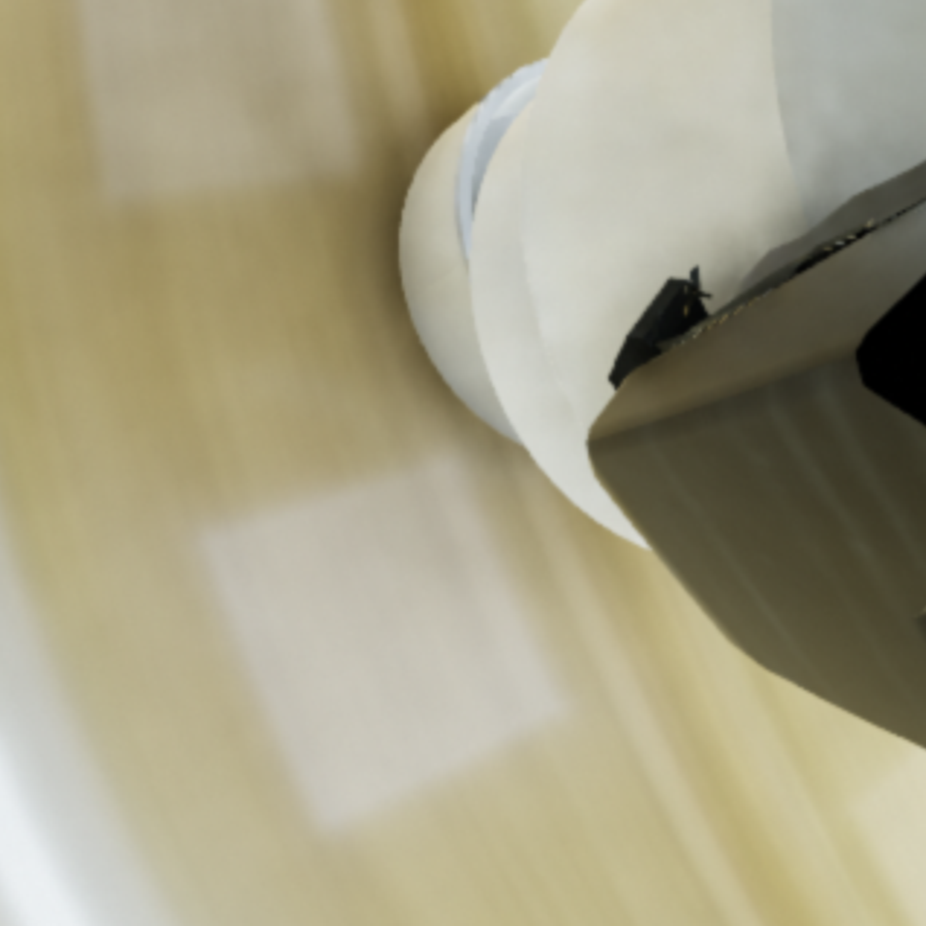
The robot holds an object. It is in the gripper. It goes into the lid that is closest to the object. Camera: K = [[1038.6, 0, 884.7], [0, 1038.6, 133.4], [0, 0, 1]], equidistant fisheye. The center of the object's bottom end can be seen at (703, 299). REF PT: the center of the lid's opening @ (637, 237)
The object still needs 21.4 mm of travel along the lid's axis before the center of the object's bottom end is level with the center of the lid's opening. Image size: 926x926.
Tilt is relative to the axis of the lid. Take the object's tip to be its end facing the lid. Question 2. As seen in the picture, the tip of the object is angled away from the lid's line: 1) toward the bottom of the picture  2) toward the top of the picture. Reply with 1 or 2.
2
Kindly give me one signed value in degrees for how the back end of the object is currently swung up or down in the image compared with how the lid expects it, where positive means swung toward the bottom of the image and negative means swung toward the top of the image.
+4°
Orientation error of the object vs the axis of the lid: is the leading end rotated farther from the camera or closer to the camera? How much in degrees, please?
farther, 3°
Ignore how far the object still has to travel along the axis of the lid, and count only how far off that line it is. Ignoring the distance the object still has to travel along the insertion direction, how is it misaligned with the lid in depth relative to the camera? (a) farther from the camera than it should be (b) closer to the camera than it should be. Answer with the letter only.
b
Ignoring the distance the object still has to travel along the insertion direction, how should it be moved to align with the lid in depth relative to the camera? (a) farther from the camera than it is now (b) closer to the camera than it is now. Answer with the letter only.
a
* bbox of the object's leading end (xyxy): [470, 58, 877, 561]
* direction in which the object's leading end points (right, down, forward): [-0.74, 0.34, 0.58]
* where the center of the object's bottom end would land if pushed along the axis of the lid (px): (511, 390)
